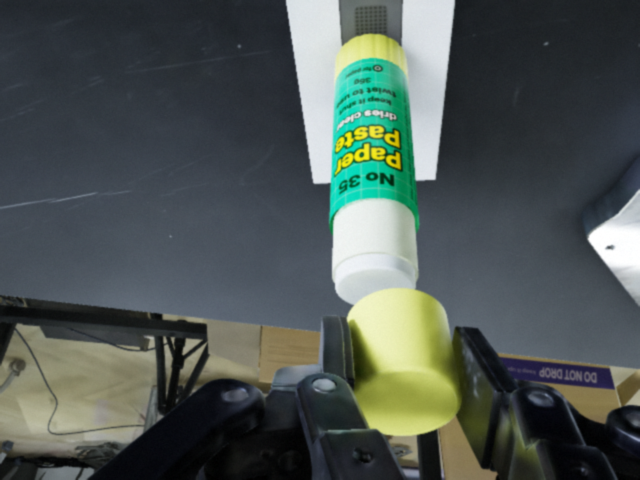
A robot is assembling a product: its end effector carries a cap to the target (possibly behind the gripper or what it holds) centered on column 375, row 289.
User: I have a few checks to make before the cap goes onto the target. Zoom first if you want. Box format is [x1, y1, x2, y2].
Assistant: [300, 250, 530, 480]
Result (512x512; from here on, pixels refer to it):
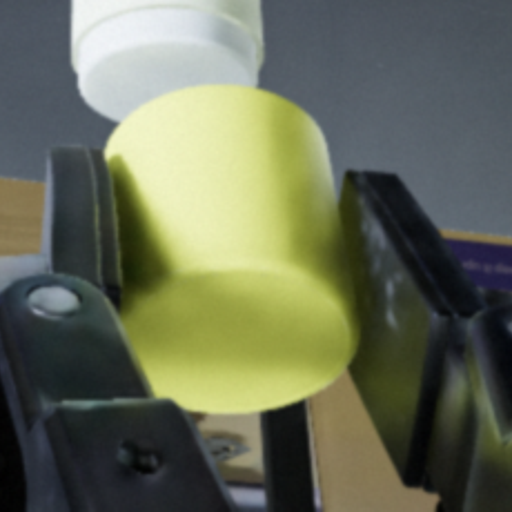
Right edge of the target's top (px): (258, 86)
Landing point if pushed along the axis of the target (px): (211, 100)
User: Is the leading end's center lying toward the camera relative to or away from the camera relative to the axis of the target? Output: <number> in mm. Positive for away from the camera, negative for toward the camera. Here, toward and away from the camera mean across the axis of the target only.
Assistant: 3.5
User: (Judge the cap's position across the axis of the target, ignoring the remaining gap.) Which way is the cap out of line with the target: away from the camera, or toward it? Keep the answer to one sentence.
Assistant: It is out of line away from the camera.
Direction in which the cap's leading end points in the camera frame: [0.03, -0.62, 0.78]
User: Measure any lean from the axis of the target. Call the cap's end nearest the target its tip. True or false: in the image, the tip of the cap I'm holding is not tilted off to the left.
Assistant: False
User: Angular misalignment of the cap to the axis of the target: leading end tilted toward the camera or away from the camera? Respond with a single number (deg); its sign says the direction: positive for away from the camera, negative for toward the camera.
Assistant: 16
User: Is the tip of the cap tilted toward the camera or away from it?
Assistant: away
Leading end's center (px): (214, 164)
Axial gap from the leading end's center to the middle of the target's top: 10.1 mm
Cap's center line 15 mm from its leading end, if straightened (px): (219, 269)
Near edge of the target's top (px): (164, 39)
